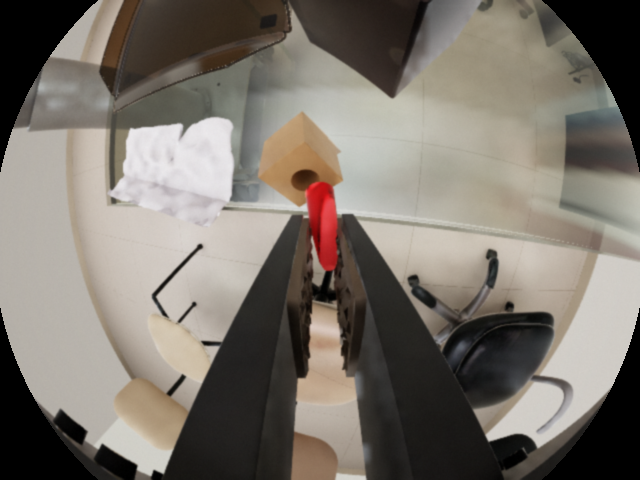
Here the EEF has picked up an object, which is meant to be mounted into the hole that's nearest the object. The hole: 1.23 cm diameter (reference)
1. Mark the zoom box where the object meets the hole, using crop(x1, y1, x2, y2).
crop(240, 150, 400, 310)
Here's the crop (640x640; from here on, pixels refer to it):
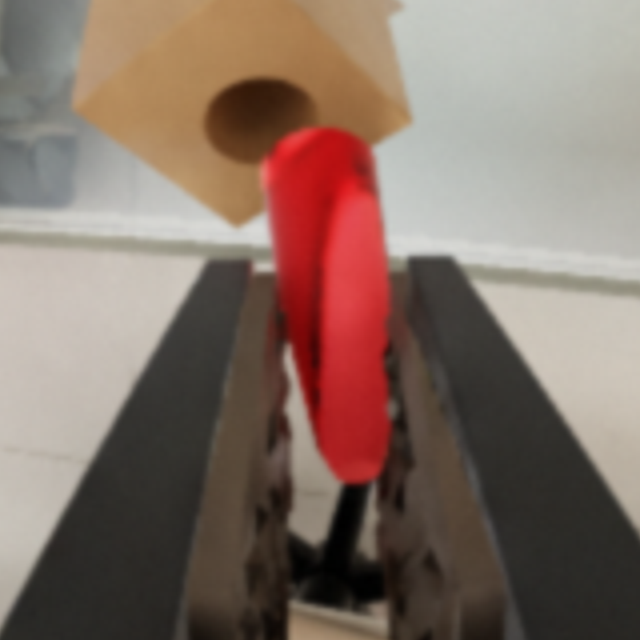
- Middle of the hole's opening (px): (261, 123)
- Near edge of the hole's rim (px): (256, 77)
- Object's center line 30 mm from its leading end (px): (354, 447)
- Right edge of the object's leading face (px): (376, 166)
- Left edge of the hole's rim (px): (203, 129)
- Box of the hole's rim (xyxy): [203, 77, 320, 165]
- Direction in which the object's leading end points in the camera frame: [-0.09, -0.82, 0.57]
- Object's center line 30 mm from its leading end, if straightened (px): (350, 450)
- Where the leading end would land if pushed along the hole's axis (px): (310, 99)
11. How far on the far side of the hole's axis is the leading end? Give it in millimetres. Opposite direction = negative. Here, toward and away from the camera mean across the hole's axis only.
-2.7
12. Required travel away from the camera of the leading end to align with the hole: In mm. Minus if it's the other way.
+2.7
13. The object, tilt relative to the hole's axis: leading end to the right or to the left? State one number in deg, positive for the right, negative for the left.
-0.5
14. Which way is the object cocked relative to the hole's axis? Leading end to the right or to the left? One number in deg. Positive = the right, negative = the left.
-0.5
